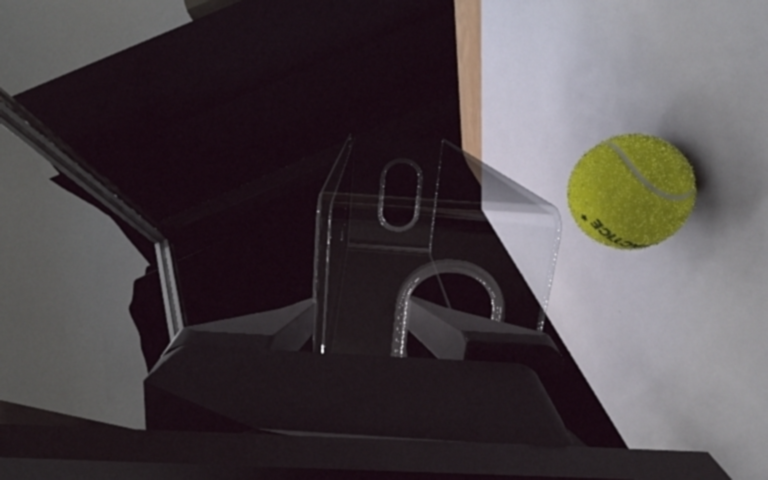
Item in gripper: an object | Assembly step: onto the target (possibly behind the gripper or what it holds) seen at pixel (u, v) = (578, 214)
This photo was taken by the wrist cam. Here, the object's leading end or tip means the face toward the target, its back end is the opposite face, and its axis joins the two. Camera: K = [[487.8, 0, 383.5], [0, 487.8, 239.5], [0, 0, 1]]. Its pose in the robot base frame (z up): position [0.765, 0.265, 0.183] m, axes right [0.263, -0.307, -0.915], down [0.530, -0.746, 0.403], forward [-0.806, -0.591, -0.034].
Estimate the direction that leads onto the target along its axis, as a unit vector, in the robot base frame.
[0.00, 0.00, -1.00]
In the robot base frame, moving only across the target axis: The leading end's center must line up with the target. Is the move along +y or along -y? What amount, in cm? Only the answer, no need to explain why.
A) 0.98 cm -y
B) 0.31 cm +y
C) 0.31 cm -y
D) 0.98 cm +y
A
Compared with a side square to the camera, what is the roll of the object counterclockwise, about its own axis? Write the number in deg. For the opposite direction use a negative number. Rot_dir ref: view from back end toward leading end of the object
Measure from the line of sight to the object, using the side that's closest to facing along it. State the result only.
-16.2
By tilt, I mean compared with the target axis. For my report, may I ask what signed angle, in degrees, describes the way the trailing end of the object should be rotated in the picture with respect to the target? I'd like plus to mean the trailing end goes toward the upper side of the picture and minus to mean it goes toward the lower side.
-27.6°
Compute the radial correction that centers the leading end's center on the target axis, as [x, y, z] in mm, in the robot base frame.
[6.0, -9.8, 0.0]
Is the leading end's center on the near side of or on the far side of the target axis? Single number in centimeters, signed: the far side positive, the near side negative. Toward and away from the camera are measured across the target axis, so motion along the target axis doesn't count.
-0.20
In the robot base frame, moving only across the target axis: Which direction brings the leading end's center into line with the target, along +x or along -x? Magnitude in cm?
0.60 cm +x
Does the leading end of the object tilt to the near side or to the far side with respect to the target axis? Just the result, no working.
Far side
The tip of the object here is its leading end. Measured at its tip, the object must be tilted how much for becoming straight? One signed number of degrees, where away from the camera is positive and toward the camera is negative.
-4.1°
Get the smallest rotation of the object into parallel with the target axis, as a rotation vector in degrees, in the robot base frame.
[23, 16, 0]
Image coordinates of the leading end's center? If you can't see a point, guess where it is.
(465, 243)
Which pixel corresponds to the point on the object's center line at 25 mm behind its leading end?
(421, 239)
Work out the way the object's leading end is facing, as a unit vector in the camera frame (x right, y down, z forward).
[1.00, 0.07, 0.05]
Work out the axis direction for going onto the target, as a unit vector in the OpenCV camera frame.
[0.91, -0.40, 0.03]
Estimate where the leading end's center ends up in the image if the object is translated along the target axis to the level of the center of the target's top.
(570, 196)
